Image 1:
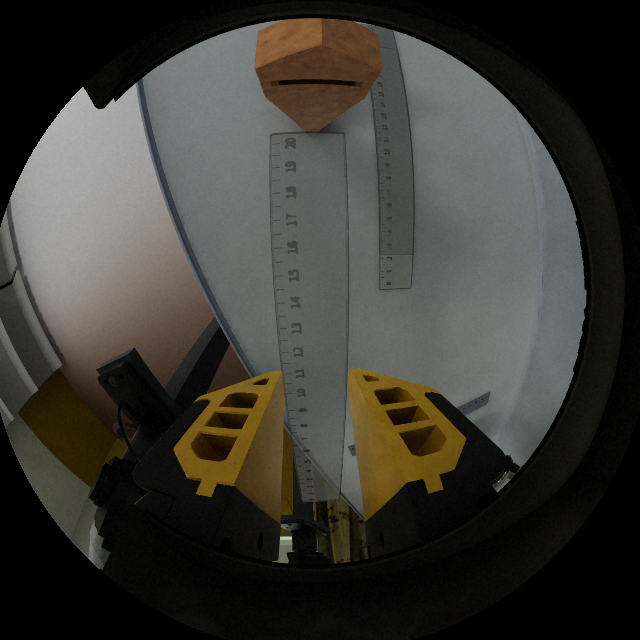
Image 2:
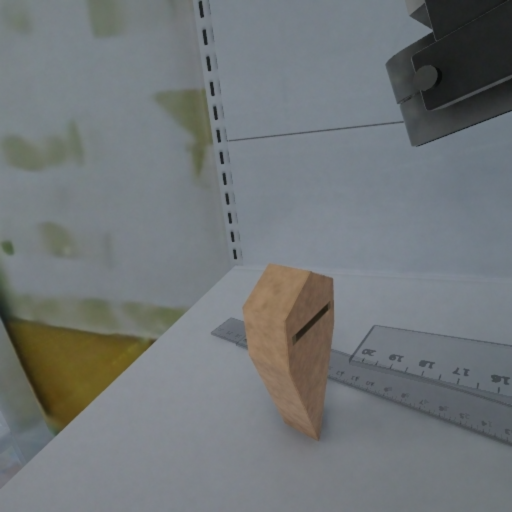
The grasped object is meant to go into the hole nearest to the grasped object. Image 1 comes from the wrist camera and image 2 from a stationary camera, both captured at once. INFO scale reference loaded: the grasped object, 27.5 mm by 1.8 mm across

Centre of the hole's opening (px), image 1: [317, 81]
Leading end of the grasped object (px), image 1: [307, 132]
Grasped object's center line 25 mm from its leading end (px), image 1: [308, 192]
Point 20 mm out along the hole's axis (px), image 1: [317, 121]
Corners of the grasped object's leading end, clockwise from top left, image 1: [269, 133], [345, 132], [344, 134], [270, 135]
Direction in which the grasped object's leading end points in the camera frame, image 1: [-0.02, -0.95, -0.31]
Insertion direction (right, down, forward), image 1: [-0.01, -0.90, -0.44]
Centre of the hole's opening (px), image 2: [313, 321]
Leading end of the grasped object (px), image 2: [362, 343]
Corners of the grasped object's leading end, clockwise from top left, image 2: [373, 324], [374, 328], [348, 364], [347, 360]
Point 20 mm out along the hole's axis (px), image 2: [355, 333]
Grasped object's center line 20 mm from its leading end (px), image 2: [415, 353]
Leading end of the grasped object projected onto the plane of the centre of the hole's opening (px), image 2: [308, 326]
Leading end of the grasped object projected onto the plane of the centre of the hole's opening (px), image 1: [307, 82]

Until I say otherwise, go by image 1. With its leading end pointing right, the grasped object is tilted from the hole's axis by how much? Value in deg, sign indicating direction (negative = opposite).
0

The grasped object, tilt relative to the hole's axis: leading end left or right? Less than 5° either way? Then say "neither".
neither

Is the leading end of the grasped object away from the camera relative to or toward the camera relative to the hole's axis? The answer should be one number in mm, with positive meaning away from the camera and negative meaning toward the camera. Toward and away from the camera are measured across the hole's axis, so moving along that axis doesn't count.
+0.4

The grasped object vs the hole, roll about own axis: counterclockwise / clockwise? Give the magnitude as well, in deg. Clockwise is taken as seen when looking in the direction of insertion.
0°

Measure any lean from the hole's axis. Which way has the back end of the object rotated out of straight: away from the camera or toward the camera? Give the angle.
Toward the camera, 8°

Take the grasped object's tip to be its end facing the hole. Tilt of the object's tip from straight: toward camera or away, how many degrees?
Away, 8°
